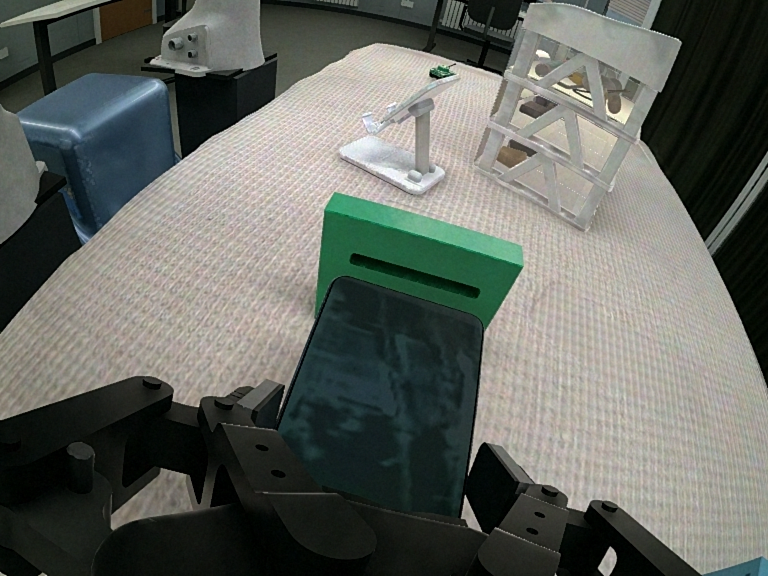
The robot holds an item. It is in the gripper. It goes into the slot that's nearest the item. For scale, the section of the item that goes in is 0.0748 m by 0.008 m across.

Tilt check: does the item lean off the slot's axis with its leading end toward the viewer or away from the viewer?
Toward

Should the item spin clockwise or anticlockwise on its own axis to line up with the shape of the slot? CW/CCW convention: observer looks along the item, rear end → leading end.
Anticlockwise

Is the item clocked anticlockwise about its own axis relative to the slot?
No

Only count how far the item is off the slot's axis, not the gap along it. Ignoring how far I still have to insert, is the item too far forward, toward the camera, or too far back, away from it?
It's too far forward.
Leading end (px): [410, 297]
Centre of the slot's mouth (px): [415, 276]
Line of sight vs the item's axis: 51.4 degrees
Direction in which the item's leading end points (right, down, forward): [0.22, -0.75, 0.63]
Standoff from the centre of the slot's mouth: 33.0 mm
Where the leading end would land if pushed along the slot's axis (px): [420, 253]
